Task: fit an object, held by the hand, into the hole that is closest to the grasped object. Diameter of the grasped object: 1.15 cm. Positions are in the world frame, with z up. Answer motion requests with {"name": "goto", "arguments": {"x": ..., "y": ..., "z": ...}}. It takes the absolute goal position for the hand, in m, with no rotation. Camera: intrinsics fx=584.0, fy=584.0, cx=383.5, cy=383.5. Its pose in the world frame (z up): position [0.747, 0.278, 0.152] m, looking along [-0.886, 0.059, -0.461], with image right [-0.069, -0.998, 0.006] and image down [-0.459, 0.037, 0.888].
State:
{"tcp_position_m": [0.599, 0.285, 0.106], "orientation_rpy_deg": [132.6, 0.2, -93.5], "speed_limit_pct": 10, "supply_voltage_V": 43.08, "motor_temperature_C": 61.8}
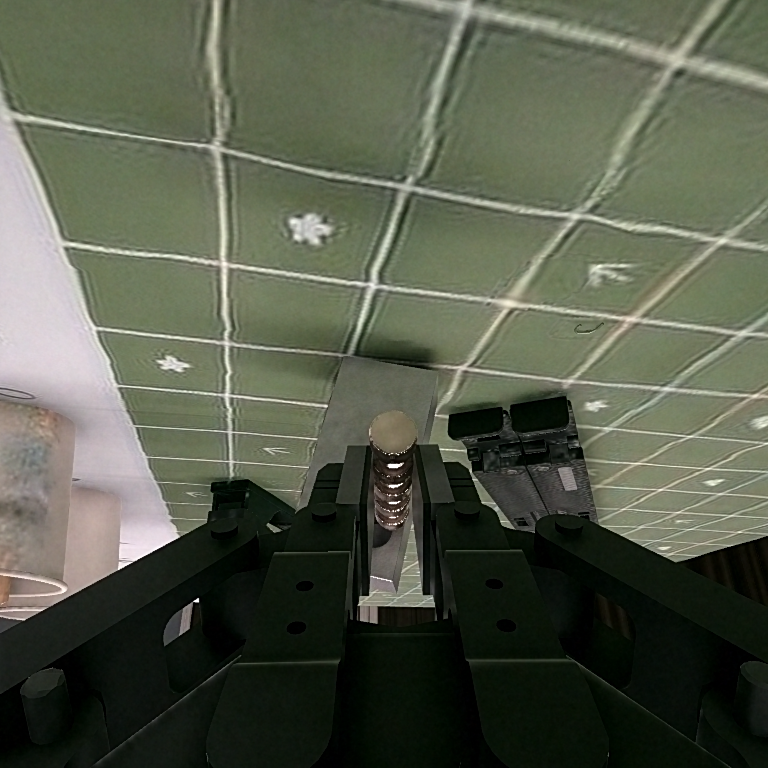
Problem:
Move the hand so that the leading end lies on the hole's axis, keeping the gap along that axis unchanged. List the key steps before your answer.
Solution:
Now at [0.599, 0.285, 0.106]
Move by [0.000, 0.006, 0.003]
x: 0.599 + 0.000 = 0.599
y: 0.285 + 0.006 = 0.291
z: 0.106 + 0.003 = 0.109
Final answer: {"name": "goto", "arguments": {"x": 0.599, "y": 0.291, "z": 0.109}}
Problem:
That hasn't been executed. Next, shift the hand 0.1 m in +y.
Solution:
{"name": "goto", "arguments": {"x": 0.599, "y": 0.385, "z": 0.106}}
